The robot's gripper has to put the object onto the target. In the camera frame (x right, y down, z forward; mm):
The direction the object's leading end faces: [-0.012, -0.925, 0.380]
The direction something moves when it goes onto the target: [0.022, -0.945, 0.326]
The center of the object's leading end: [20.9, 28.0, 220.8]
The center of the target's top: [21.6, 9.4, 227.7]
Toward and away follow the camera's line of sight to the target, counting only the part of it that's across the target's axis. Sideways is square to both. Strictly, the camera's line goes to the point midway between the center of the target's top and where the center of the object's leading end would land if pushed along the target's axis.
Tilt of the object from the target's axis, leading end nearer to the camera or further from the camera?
Further
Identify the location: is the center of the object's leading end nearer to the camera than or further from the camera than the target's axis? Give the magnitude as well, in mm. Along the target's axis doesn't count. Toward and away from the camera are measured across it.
0.5 mm nearer
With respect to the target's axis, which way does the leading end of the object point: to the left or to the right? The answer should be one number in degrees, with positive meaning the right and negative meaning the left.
-2.2
